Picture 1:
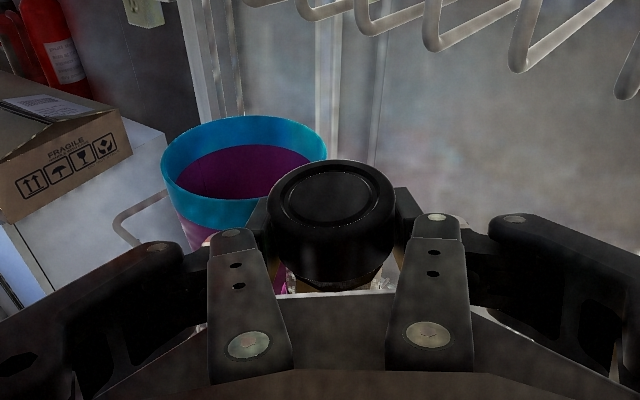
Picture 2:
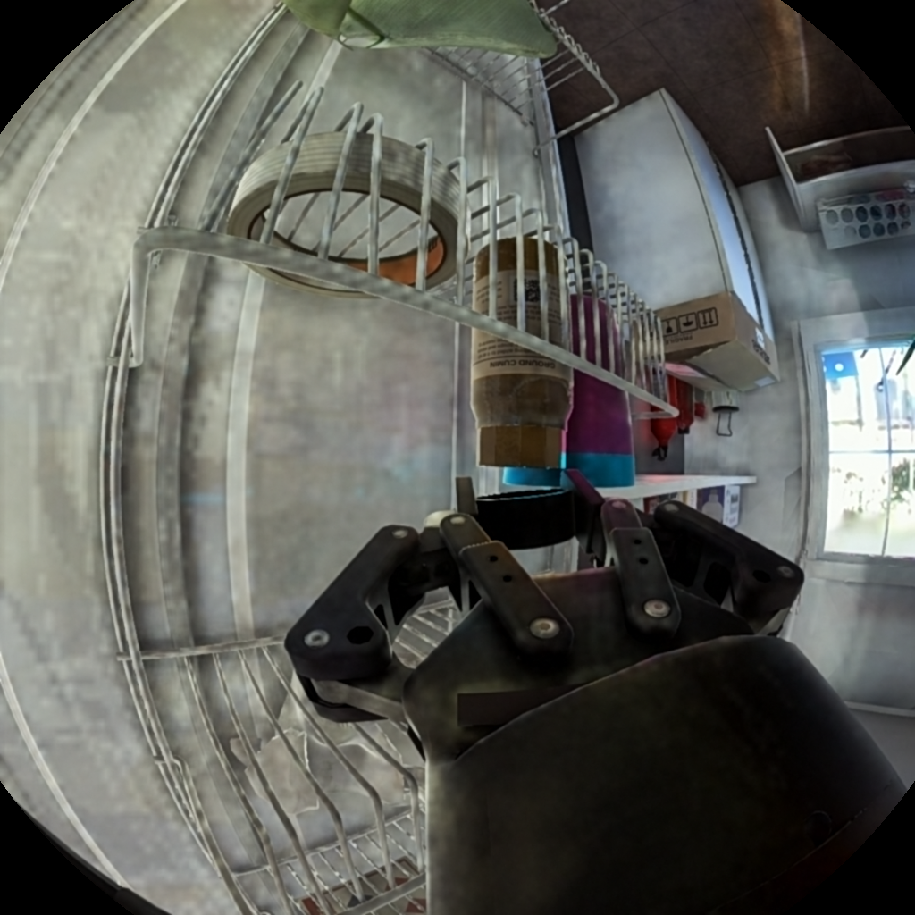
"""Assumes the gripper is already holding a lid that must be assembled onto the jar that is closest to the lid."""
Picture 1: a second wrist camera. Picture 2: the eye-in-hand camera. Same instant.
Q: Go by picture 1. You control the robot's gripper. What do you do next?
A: Tilt the lid's rear end 7° right and 2° away from the camera, pivoting on its leading end. Move the lid 2 mm away from the camera. Then slide it straight on.
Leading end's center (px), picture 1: [334, 235]
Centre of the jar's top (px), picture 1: [333, 252]
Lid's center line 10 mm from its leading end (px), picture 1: [332, 215]
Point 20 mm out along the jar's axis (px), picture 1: [335, 213]
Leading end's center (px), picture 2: [521, 494]
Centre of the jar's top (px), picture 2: [521, 467]
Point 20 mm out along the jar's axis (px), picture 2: [519, 514]
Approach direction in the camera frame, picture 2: [0.03, -1.00, 0.02]
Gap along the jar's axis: 11 mm
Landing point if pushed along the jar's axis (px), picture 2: [522, 467]
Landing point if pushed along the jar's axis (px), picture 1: [333, 256]
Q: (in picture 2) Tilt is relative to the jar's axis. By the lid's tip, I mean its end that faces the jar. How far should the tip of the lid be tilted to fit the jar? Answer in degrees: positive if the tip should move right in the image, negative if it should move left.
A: +7°
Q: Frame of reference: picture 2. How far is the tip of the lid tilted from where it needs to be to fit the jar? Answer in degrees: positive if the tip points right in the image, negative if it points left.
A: -7°
